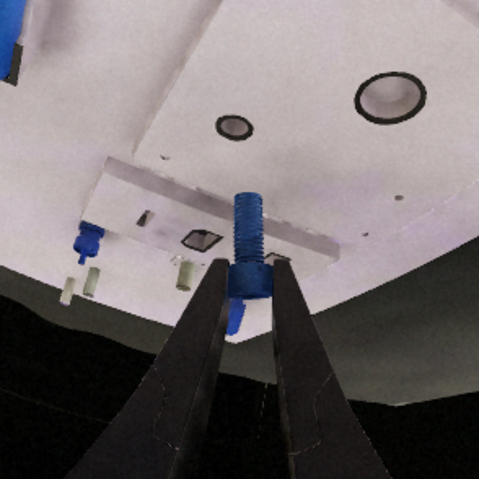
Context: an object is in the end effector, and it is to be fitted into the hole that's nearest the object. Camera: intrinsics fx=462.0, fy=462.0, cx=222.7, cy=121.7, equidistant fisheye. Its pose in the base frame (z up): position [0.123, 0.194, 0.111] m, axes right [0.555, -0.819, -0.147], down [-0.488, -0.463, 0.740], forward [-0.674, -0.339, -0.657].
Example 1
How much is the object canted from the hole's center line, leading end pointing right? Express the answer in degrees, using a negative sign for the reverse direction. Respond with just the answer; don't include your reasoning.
-9
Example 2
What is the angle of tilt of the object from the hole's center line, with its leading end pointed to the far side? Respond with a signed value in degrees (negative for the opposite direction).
-10
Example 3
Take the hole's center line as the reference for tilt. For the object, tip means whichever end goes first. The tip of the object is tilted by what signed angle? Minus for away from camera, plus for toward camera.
+10°
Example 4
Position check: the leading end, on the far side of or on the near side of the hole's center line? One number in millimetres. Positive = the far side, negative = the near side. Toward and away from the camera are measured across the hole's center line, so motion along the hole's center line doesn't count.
-1
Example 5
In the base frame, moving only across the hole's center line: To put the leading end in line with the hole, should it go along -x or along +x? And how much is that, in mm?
4 mm -x
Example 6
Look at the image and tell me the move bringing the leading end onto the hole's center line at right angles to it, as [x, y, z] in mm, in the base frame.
[-4.4, 5.8, 0.0]
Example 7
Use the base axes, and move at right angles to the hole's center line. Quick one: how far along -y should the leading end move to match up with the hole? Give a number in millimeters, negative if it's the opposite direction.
-6
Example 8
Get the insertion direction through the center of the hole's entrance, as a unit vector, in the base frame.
[0.00, 0.00, -1.00]
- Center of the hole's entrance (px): [234, 128]
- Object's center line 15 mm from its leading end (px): [249, 248]
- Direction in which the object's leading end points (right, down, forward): [0.00, -0.86, 0.51]
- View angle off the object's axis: 69 deg
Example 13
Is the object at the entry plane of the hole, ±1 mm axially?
No
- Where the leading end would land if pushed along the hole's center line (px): [257, 130]
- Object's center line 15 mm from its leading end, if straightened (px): [241, 244]
